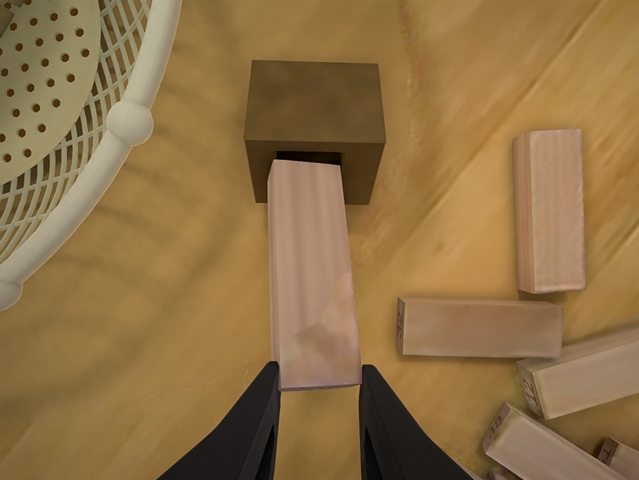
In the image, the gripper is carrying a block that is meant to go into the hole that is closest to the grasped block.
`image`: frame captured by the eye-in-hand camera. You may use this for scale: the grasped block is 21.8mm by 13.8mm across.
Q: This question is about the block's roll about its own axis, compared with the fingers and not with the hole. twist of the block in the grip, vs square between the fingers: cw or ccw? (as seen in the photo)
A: cw

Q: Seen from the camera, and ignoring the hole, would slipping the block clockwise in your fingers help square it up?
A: No

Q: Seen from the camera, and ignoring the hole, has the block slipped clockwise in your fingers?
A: Yes

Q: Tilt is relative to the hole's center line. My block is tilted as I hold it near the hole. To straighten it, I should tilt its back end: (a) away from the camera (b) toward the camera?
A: b

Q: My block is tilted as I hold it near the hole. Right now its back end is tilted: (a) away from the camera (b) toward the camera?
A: a

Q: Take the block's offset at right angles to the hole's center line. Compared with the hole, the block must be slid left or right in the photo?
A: Right

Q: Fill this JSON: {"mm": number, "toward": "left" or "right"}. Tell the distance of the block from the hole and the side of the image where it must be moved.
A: {"mm": 1.9, "toward": "right"}

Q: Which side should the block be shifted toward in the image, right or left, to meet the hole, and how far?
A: Right, 1.9 mm

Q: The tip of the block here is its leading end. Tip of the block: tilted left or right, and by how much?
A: Left by 4°

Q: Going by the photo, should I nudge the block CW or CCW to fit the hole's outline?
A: Nudge it 13° CCW.
